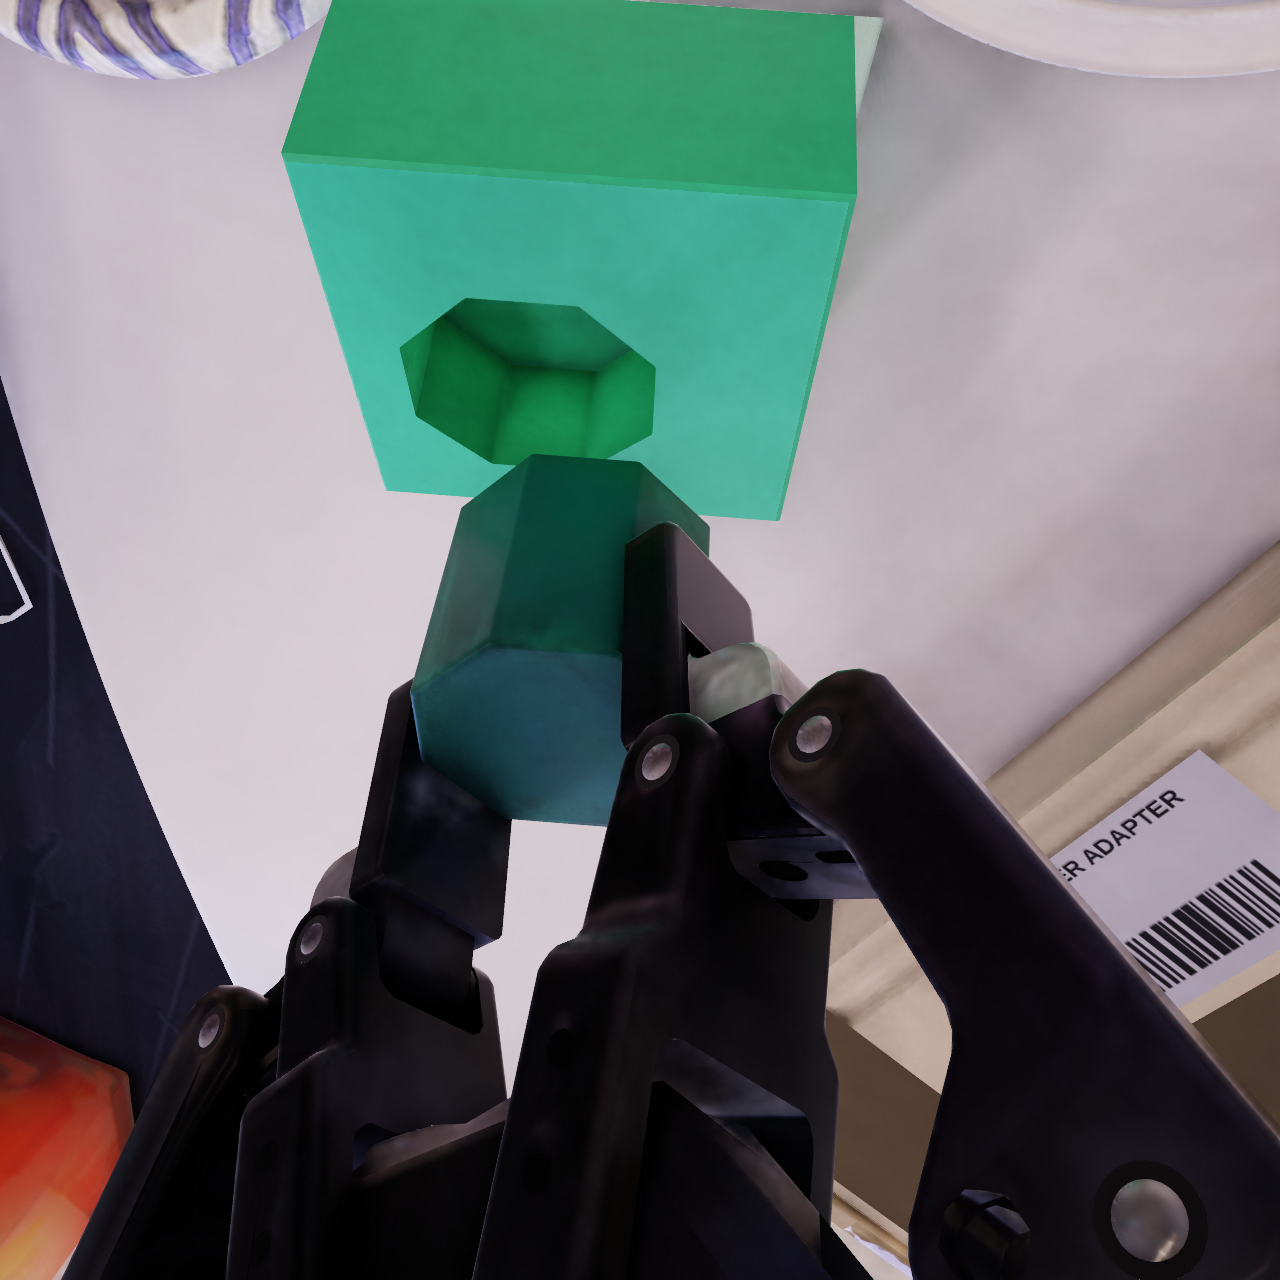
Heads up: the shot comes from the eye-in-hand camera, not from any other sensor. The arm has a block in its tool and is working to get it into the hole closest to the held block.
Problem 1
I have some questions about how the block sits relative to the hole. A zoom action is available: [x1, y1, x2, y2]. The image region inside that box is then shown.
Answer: [180, 200, 900, 920]
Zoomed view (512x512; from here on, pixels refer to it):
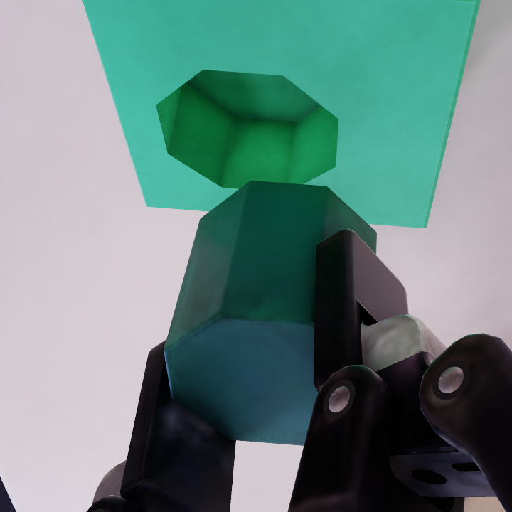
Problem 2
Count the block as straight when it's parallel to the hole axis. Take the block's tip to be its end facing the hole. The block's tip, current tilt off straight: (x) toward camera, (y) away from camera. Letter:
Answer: y
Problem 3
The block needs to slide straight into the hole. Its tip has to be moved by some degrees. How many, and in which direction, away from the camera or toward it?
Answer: 16 degrees, toward the camera.
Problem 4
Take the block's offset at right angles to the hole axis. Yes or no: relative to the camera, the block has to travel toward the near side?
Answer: Yes
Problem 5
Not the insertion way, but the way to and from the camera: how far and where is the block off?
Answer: 7.3 mm too far from the camera
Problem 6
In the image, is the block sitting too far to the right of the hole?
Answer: Yes
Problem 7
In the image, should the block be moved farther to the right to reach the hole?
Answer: No
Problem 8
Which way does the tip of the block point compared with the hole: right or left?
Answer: Right
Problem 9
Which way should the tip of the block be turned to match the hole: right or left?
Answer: Left
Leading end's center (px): (288, 251)
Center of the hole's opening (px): (249, 137)
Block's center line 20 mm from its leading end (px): (278, 315)
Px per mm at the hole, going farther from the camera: 2.8
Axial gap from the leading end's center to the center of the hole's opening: 24.6 mm
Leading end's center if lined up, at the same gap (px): (235, 225)
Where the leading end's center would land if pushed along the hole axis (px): (298, 164)
